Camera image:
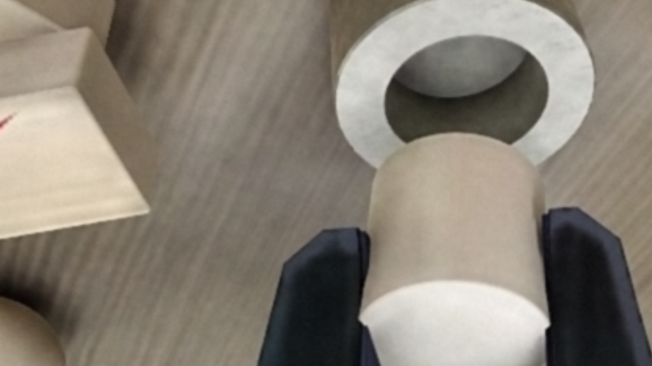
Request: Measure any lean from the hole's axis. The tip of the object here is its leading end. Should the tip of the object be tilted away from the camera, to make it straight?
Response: No
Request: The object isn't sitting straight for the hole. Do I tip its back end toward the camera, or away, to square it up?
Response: Away
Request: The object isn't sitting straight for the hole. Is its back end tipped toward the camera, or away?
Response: Toward
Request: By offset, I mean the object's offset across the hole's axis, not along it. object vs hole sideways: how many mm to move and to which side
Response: 4.4 mm, right
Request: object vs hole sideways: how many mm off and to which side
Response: 4.4 mm, left
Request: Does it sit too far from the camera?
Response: Yes.
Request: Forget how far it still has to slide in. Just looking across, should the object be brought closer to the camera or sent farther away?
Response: closer
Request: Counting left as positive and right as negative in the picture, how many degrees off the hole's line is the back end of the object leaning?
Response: 8.0°
